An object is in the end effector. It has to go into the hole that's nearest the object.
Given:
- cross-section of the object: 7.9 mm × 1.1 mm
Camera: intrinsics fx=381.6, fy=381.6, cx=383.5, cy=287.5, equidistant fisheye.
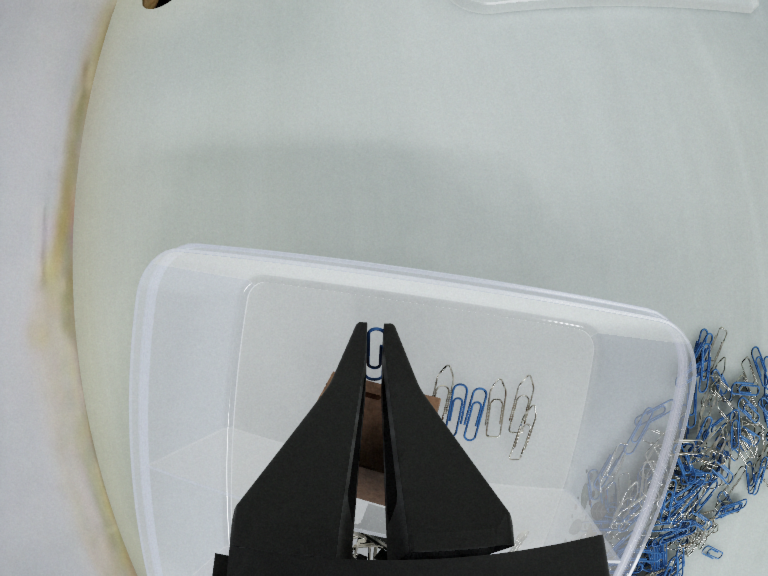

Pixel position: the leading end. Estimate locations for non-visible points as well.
(373, 380)
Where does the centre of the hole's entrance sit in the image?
(369, 395)
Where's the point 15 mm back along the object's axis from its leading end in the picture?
(374, 354)
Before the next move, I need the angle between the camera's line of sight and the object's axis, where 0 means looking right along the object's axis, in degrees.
37
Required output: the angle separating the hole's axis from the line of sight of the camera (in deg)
39
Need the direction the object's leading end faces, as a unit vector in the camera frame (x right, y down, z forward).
[-0.04, 0.78, 0.63]
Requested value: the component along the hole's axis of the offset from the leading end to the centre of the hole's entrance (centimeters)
0.4
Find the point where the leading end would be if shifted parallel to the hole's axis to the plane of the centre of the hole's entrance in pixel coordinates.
(373, 387)
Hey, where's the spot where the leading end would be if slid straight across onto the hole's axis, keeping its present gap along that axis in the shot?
(369, 388)
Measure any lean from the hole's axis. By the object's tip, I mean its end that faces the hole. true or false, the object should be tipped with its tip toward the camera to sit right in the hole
true
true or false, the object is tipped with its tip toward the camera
false
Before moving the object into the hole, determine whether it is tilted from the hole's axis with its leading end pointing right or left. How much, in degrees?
0°
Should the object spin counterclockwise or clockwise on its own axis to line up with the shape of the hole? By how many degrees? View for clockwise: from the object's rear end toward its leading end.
14° clockwise
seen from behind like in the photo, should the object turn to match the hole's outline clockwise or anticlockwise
clockwise
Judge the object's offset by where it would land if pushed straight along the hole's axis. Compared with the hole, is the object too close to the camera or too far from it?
Too far
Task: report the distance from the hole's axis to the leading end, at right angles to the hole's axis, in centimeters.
0.4
